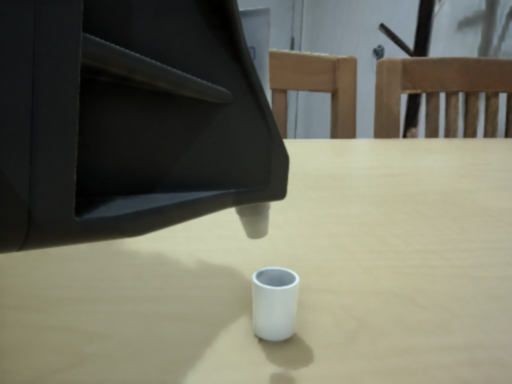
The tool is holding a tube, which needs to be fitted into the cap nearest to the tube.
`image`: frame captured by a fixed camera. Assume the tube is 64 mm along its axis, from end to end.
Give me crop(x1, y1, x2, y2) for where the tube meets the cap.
crop(180, 190, 320, 330)
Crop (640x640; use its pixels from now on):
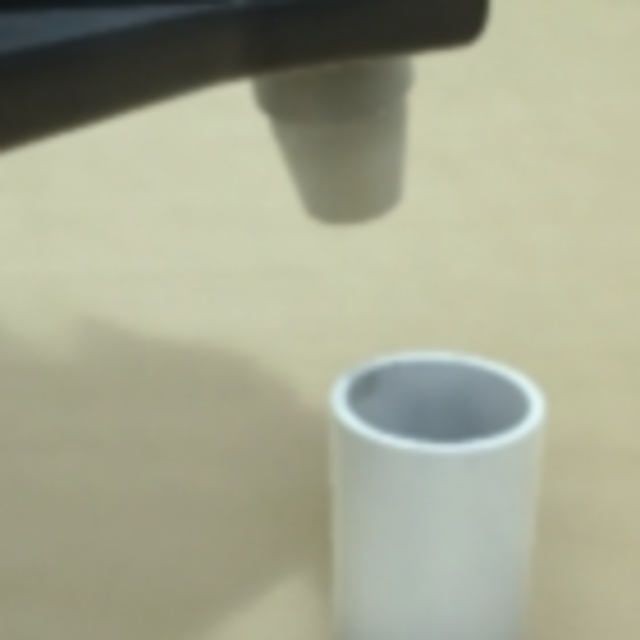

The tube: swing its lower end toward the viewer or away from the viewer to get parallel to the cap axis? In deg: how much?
Toward, 11 degrees

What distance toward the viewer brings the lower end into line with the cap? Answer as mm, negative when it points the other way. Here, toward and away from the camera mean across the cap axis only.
-2.8

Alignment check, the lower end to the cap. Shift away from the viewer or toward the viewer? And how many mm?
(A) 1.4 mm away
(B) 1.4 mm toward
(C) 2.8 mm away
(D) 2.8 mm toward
C

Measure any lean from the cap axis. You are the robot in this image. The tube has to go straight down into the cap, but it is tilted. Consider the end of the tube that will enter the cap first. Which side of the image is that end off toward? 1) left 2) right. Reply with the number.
2

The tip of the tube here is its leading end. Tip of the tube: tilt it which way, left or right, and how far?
9° to the left

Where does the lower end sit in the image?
(353, 203)

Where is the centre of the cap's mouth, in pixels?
(438, 399)

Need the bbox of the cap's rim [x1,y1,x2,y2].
[346, 359, 530, 443]

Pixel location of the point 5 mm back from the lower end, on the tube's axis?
(343, 139)

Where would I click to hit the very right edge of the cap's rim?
(530, 404)

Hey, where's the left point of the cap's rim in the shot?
(345, 395)

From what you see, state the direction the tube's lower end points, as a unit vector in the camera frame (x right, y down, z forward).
[0.13, 0.89, 0.44]

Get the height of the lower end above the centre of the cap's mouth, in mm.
15.5 mm

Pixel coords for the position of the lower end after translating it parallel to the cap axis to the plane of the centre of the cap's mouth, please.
(346, 414)

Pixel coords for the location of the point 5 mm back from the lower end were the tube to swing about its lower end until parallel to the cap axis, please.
(356, 132)
